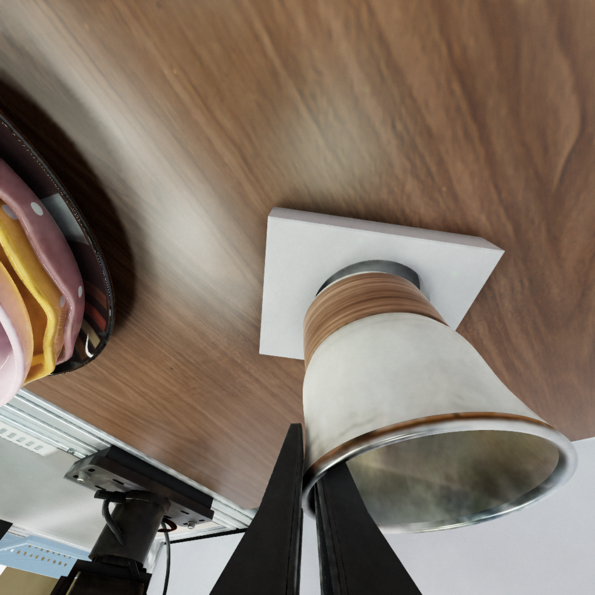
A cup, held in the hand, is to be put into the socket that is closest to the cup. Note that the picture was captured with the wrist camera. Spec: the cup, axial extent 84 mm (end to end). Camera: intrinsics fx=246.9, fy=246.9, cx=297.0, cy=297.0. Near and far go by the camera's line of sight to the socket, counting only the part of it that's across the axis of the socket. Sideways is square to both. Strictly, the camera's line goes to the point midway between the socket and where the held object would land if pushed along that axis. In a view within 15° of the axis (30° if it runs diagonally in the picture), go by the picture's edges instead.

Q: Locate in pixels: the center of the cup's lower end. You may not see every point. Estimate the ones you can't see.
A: (361, 319)
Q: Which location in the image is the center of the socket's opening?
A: (369, 312)
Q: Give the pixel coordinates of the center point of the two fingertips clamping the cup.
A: (306, 438)
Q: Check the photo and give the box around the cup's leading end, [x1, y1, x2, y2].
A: [306, 270, 417, 358]
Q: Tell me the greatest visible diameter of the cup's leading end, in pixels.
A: 114 px
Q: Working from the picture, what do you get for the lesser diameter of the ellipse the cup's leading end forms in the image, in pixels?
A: 85 px
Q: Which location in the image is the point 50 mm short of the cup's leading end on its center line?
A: (390, 395)
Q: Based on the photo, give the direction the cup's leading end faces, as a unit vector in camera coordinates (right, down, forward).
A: [-0.03, -0.55, 0.83]
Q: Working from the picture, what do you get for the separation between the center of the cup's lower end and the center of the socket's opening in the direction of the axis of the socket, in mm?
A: 12 mm
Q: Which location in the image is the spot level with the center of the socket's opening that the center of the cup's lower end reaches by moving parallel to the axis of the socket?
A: (358, 308)
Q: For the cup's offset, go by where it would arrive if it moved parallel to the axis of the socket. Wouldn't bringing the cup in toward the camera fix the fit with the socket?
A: No
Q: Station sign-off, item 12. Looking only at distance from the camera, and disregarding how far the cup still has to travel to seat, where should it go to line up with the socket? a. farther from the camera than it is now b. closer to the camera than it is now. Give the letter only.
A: a
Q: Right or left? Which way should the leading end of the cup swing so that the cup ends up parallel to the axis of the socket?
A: Right
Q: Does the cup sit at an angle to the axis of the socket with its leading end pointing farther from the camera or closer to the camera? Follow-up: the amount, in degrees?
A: Closer, 3°
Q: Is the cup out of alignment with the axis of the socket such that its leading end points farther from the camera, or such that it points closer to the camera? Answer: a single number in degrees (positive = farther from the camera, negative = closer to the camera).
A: -3
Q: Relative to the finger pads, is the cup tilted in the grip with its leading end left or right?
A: Left
